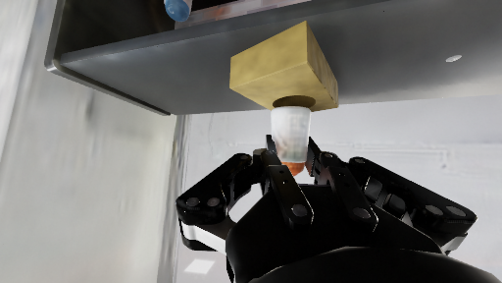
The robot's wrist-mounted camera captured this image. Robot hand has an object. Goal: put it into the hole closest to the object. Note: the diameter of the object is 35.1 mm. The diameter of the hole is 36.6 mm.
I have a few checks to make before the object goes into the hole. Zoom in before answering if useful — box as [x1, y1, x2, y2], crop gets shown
[250, 70, 350, 170]
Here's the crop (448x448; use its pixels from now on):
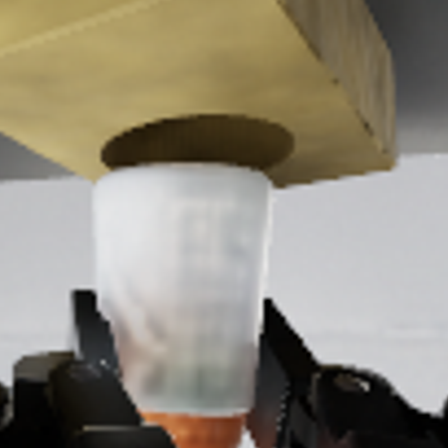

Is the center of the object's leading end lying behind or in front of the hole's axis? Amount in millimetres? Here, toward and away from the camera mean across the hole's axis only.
Unclear from this view: probably between 3 mm in front and 8 mm behind. I'd look again from closer, or from another side.

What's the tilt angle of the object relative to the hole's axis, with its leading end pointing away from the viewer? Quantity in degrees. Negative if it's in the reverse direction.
-8

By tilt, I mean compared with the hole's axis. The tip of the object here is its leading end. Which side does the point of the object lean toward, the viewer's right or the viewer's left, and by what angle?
The viewer's right, 3°

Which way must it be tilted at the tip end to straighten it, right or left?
left
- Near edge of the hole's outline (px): x=195, y=114
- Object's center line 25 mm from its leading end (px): x=177, y=301
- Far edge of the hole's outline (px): x=194, y=183
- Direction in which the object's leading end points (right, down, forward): [0.04, -1.00, 0.00]
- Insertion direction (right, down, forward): [0.03, -0.99, 0.15]
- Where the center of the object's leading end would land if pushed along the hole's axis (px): x=182, y=164
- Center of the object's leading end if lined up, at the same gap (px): x=195, y=167
